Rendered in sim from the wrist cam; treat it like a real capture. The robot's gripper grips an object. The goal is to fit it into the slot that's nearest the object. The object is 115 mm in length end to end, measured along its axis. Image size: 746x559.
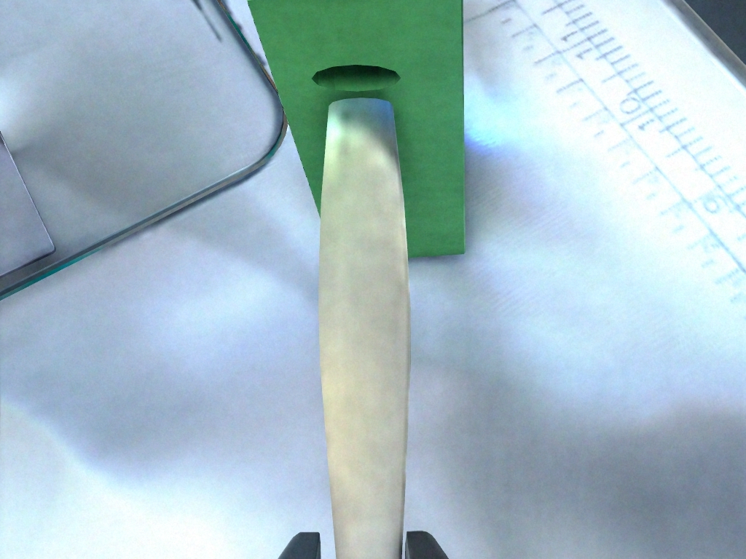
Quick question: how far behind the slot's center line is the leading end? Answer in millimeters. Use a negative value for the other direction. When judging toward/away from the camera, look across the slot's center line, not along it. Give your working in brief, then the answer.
Leading end at (360, 105), slot at (356, 78)
Gap along the axis ≈ 2.7 mm
Pushed straight in, it lands at (360, 91)
Its miss has a component of 13.0 px away from the viewer
Scale that way ≈ 3.95 px/mm
Offset = 13.0 / 3.95 = 3.3 mm
Final answer: 3.3
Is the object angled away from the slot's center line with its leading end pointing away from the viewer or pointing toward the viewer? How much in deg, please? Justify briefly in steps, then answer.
If it were straight, the object would be seen about 54° from end-on
It's seen about 54° from end-on
Its rear end leans 54 - 54 = 0°
Final answer: 0°
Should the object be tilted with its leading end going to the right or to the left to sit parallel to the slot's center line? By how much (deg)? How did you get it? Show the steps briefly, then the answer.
Leading end at (360, 105)
50 mm back along its center line: (366, 416)
If it were straight, that would be at (368, 416)
The difference has a component of 2.6 px to the left
At about 7.52 px/mm, that's 2.6 / 7.52 = 0.3 mm
Its rear end leans asin(0.3 / 50) = 0° that way
Final answer: 0°
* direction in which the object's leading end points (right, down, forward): [-0.02, -0.91, 0.41]
